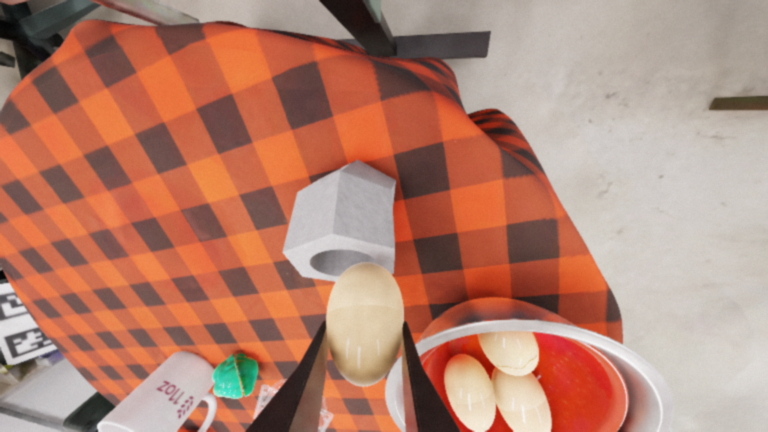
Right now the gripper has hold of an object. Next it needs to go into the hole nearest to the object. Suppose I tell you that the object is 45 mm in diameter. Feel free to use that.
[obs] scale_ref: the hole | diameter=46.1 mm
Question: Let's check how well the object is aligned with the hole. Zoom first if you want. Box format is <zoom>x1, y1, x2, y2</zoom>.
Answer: <zoom>240, 192, 480, 432</zoom>
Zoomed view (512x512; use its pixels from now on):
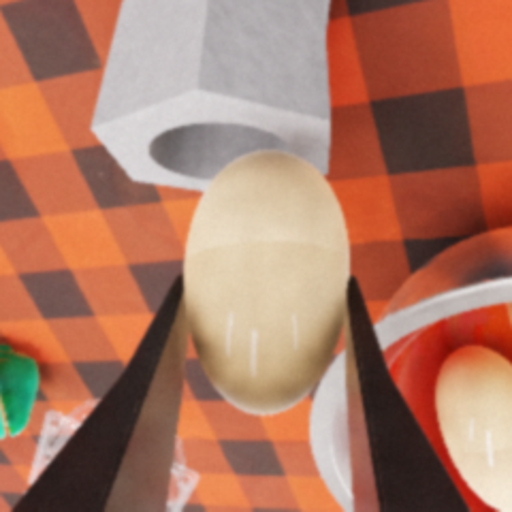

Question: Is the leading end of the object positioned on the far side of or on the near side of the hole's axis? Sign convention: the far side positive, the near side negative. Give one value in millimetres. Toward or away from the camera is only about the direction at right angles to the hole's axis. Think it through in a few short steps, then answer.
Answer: Leading end at (270, 155), hole at (221, 155)
Gap along the axis ≈ 3.8 mm
Pushed straight in, it lands at (270, 143)
Its miss has a component of 12.4 px to the near side
Scale that way ≈ 1.3 px/mm
Offset = 12.4 / 1.3 = 9.5 mm
So: -9.5

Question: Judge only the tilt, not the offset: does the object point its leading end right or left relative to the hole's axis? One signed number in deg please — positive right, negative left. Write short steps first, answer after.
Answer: Leading end at (270, 155)
50 mm back along its center line: (266, 340)
If it were straight, that would be at (266, 340)
The difference has a component of 0.0 px right
At about 3.95 px/mm, that's 0.0 / 3.95 = 0.0 mm
Its back end leans asin(0.0 / 50) = 0° that way
So: 0

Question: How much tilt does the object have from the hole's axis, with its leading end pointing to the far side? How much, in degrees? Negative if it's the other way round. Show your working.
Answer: If it were straight, the object would be seen about 66° from end-on
It's seen about 67° from end-on
Its back end leans 67 - 66 = 1° to the far side, so its leading end points to the near side
So: -1

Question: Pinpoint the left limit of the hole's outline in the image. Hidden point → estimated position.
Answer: (149, 153)

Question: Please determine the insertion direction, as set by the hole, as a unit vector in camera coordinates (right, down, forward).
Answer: [-0.03, -0.81, 0.58]

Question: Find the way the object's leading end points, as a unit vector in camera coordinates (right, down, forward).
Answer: [-0.03, -0.82, 0.57]

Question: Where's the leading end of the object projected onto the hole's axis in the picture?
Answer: (220, 165)

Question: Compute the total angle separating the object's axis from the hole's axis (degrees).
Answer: 1 deg
